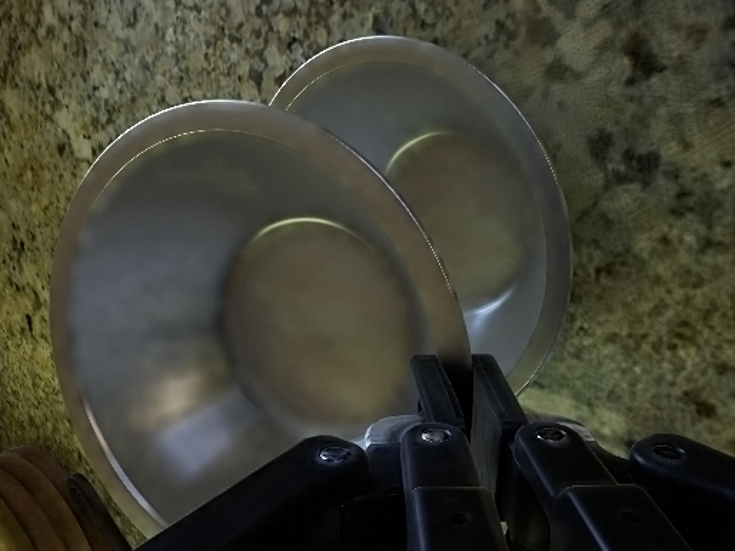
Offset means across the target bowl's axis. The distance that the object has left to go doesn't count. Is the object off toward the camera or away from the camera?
away from the camera
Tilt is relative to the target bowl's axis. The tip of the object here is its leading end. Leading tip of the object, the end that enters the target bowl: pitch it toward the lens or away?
Toward the lens
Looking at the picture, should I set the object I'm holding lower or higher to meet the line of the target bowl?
higher
